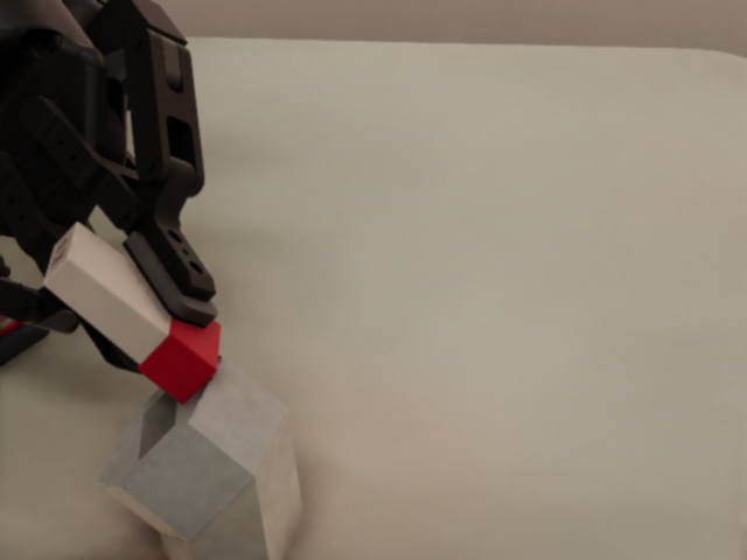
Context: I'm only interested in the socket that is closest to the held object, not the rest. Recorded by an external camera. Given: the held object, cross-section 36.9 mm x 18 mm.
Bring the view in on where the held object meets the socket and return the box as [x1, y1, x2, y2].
[30, 190, 340, 500]
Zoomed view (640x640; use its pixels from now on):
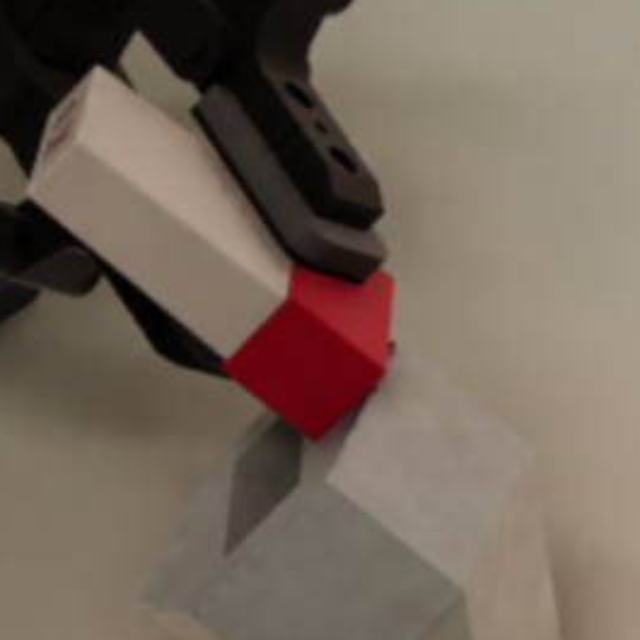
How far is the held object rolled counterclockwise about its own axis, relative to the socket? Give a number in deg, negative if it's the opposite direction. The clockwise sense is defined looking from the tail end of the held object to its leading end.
-2.2
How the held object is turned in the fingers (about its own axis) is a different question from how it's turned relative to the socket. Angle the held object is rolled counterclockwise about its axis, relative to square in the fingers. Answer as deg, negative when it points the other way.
-1.4
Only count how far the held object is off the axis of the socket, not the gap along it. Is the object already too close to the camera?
Yes
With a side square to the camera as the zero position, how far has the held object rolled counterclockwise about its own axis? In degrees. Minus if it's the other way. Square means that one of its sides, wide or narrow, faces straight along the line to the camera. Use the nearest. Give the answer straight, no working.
-21.8
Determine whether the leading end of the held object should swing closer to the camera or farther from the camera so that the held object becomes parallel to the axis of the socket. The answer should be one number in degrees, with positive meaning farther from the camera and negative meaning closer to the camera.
0.3
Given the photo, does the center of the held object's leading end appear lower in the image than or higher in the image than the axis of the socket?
Higher
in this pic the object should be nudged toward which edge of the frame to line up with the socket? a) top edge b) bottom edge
b
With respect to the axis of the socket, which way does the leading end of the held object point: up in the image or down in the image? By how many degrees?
0.8° up
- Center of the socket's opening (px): (266, 472)
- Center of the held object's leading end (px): (356, 360)
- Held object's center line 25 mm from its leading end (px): (242, 270)
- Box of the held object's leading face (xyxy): [315, 278, 396, 445]
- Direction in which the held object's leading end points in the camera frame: [0.74, 0.61, 0.29]
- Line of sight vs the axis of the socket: 75.0°
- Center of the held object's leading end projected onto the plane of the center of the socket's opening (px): (363, 365)
